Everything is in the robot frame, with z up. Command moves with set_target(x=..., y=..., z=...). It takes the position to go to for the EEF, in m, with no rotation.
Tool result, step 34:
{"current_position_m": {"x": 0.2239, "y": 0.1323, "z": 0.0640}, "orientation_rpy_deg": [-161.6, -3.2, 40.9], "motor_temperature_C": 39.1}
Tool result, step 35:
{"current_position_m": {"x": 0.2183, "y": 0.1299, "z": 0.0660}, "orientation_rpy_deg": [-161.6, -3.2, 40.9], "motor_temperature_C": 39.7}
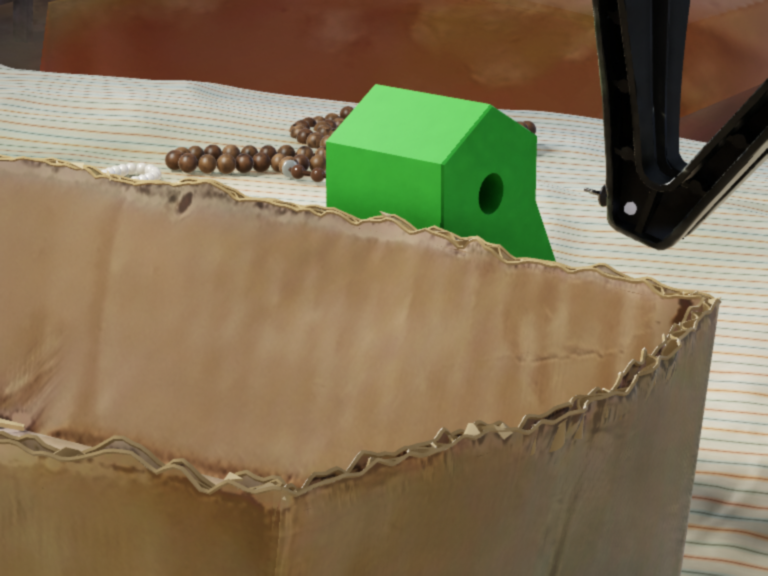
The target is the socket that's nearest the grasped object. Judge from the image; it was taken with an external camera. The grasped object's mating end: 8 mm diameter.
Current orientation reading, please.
[-161.6, -3.2, 40.9]

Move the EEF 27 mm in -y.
set_target(x=0.2183, y=0.1029, z=0.0660)
